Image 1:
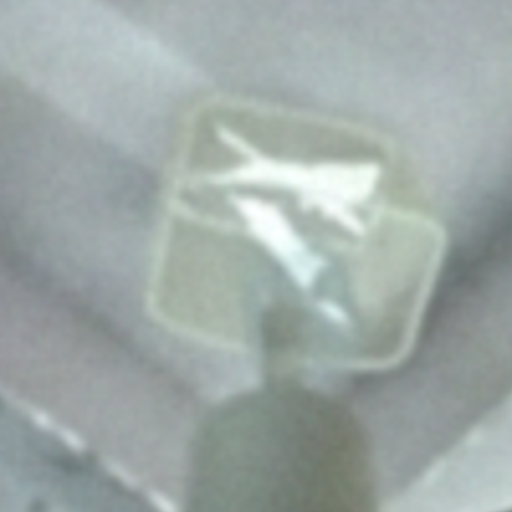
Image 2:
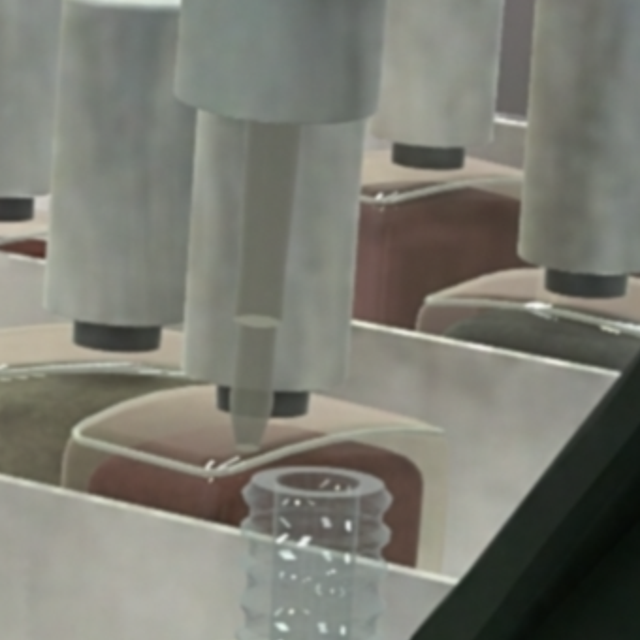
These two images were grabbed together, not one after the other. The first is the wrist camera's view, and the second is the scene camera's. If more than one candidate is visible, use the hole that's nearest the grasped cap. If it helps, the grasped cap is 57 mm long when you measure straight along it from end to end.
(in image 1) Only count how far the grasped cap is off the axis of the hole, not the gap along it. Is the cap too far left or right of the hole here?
left

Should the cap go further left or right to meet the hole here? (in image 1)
right

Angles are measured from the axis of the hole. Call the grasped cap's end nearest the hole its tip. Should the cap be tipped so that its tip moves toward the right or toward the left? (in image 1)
Its tip should move toward the left.

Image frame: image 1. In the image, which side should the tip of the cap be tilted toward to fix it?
Left

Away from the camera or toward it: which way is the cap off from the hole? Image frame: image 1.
toward

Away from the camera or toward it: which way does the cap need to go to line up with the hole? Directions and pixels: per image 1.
away
